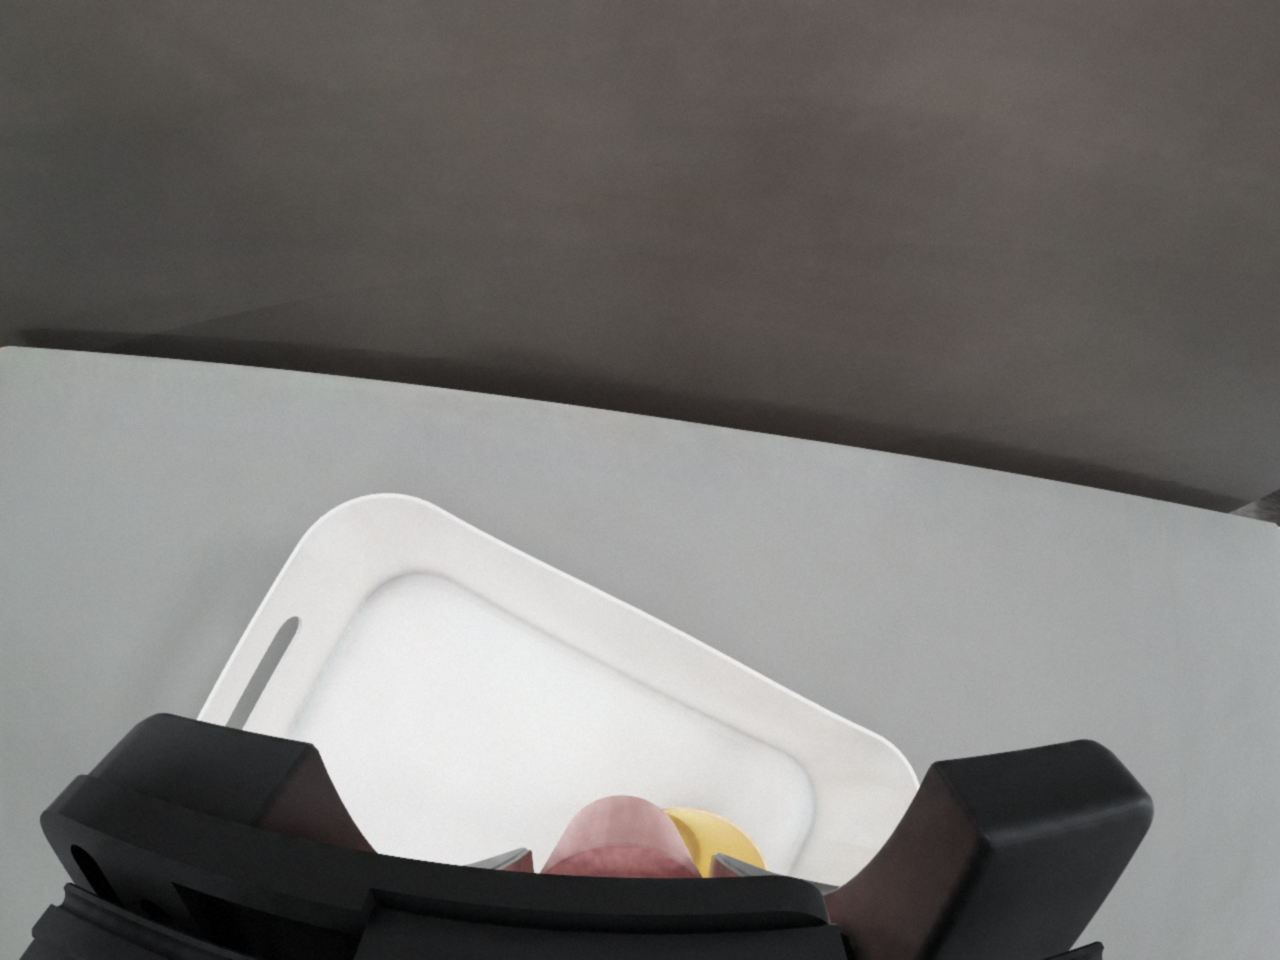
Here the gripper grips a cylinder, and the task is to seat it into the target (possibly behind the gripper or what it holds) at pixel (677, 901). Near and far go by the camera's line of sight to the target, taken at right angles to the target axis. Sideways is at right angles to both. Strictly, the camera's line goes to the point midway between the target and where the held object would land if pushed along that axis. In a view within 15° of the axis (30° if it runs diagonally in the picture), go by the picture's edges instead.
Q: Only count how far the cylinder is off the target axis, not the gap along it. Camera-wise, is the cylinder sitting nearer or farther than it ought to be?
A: nearer

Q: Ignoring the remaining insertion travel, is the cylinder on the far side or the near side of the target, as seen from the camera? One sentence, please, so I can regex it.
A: It is on the near side.

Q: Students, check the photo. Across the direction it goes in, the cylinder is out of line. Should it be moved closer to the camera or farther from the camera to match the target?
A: Farther

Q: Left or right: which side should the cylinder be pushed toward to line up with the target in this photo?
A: right

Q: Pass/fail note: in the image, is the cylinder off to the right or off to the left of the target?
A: Off to the left

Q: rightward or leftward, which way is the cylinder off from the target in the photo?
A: leftward

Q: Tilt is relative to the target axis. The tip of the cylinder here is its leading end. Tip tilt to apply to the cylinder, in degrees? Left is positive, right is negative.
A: +6°

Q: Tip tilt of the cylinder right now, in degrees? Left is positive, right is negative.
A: -6°

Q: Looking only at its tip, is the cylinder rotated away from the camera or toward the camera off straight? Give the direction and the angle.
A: Away from the camera, 5°

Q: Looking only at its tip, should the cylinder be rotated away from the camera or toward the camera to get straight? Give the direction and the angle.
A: Toward the camera, 5°
